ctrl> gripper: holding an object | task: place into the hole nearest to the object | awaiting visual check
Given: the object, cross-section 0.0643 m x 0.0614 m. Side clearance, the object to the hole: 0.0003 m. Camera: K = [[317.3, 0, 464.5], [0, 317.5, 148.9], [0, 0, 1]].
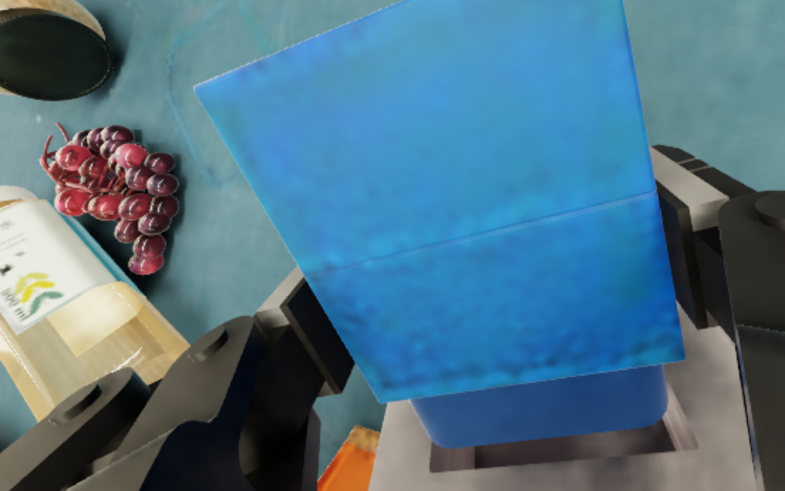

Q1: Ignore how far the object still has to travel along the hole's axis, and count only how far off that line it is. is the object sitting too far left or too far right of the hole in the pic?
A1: too far left

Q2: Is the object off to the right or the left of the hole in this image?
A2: The left

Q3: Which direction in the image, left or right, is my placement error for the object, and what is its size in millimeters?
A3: Left, 0.9 mm

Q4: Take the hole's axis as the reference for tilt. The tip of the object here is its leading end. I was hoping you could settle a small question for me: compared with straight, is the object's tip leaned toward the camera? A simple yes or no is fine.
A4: Yes

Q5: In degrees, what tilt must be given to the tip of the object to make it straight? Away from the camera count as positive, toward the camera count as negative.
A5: +7°

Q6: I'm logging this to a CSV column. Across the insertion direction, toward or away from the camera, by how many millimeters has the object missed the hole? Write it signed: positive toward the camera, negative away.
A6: 0.9
